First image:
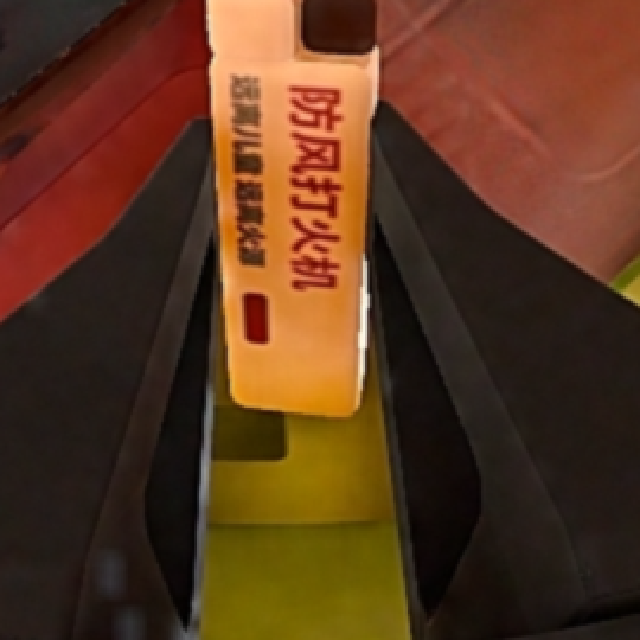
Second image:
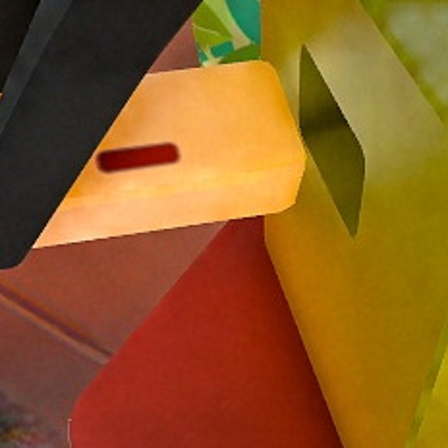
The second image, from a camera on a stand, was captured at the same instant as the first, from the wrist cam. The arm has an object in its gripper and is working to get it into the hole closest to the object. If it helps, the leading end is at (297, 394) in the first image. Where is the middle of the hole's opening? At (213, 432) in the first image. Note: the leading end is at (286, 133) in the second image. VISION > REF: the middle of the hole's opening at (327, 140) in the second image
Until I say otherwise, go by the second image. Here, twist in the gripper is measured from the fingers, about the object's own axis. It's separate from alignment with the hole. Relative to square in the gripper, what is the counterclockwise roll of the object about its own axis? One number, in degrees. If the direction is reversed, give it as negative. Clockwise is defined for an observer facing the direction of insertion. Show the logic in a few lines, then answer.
Across its leading end, its midline runs from (269, 83) to (305, 187)
Square in the fingers, that would run from (267, 94) to (307, 177)
So it's rolled about 11° clockwise
Answer: -11
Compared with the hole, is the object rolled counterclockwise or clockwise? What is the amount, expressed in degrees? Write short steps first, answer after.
Across its leading end, its midline runs from (269, 83) to (305, 187)
Matched to the hole, that would run from (267, 94) to (307, 177)
So it's rolled about 10° clockwise
Answer: Clockwise, 10°
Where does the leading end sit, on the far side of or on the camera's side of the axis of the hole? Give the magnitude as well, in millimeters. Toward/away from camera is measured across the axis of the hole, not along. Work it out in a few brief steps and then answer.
The second image: leading end at (286, 133), hole at (327, 140)
The first image: leading end at (297, 394), hole at (213, 432)
Let g be the gap along the axis, d the offset away from the second image's camera, and s the offset downward in the second image
s ≈ -1.9 mm
In the second image it looks 5.1 mm out along the axis: 0.96 g + 0.28 d = 5.1
In the first image it looks 13.5 mm across the axis (right is positive): 0.84 d - 0.55 s = 13.5
Solving: g = 1.0 mm, d = 14.8 mm
Answer: Far side, 14.8 mm
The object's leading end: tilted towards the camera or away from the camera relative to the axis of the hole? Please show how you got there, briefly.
If it were straight, the object would be seen about 77° from end-on
It's seen about 72° from end-on
Its tail end leans 77 - 72 = 5° towards the camera, so its leading end points away from the camera
Answer: Away
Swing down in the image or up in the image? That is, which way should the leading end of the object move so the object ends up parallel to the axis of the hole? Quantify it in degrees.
Up, 5°
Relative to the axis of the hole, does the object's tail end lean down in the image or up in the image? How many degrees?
Up, 5°
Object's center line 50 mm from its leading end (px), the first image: (296, 136)
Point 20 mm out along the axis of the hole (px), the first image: (206, 334)
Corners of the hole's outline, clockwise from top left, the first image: (143, 403), (288, 405), (289, 461), (133, 457)
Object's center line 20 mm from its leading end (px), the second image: (142, 153)
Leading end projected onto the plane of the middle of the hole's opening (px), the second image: (294, 131)
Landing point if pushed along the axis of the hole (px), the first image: (297, 398)
